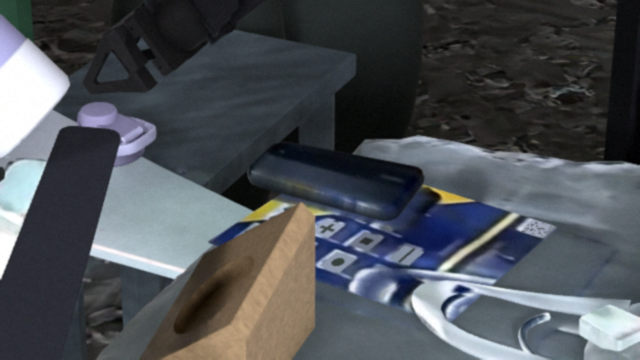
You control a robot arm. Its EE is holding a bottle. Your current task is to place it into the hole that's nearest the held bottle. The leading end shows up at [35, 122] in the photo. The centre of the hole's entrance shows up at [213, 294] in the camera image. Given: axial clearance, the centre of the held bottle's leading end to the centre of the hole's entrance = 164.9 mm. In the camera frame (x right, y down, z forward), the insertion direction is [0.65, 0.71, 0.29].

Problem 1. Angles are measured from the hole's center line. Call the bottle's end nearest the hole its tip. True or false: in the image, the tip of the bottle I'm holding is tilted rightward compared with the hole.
True
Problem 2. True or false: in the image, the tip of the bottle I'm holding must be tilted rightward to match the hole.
False
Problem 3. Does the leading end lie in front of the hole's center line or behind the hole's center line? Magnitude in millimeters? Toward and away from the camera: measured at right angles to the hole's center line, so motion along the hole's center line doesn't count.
Can't tell exactly from this view: somewhere between 25.0 mm in front and 15.0 mm in front. A closer look or another angle would help.
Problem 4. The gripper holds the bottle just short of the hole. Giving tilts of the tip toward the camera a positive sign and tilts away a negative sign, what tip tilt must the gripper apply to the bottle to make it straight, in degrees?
-5°
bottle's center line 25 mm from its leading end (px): [6, 94]
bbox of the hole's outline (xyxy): [173, 255, 253, 333]
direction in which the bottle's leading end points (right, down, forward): [0.70, 0.68, 0.20]
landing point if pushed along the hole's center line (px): [213, 305]
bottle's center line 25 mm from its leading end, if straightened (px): [7, 93]
